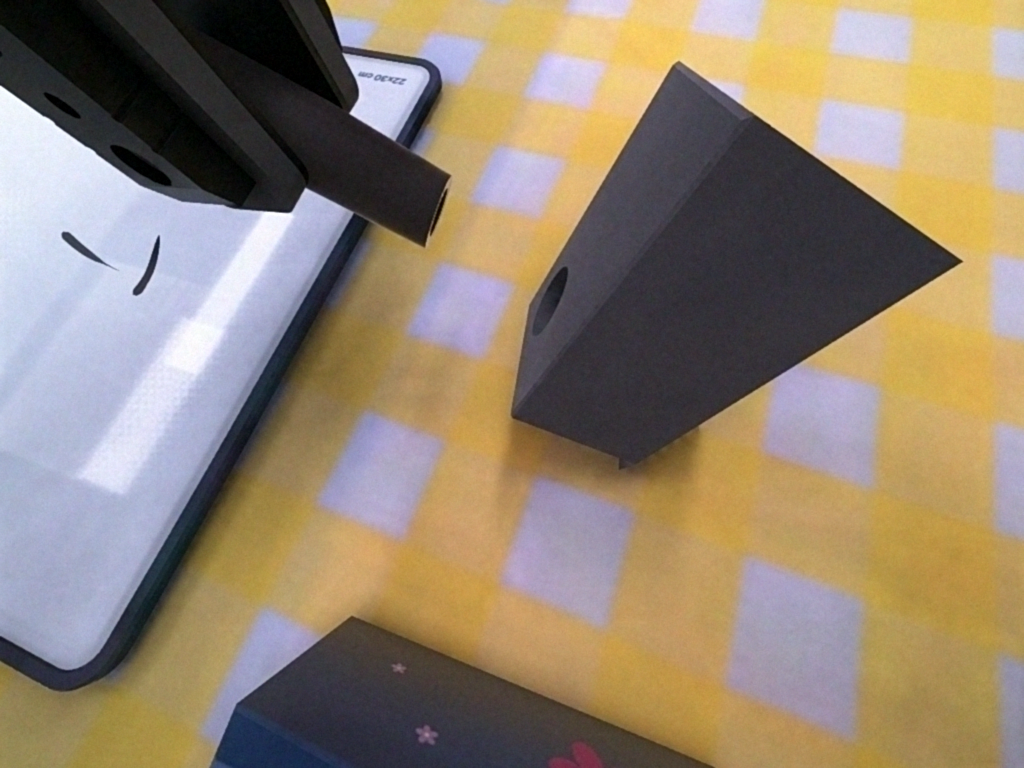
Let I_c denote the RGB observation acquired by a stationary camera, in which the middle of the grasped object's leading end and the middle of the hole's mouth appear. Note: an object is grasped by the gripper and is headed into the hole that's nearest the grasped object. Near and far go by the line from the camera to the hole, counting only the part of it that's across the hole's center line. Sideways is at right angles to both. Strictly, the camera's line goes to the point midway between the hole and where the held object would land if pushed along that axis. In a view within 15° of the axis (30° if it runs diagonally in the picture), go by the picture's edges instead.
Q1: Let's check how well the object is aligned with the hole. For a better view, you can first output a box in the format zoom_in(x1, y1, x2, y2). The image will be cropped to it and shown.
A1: zoom_in(100, 0, 630, 530)
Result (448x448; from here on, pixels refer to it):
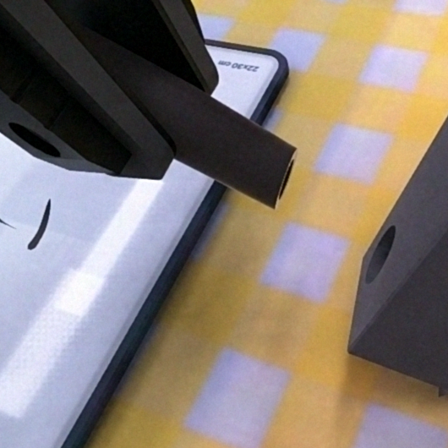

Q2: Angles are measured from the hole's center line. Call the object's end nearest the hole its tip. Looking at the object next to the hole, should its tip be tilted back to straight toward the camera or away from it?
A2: Its tip should be tilted back toward the camera.

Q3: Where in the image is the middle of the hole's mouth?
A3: (379, 254)

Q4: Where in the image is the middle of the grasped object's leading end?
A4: (287, 180)

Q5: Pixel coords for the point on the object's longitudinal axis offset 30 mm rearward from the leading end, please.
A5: (153, 107)

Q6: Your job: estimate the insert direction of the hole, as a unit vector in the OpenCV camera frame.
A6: [0.91, 0.36, 0.22]

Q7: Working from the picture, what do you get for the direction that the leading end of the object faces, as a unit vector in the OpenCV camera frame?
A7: [0.88, 0.36, 0.31]

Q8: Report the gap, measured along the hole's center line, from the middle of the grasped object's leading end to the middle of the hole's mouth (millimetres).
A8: 27.9 mm

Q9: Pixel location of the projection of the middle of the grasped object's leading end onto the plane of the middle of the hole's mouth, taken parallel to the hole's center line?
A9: (389, 230)

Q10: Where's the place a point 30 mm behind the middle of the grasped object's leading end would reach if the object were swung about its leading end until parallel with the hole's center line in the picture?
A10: (157, 116)
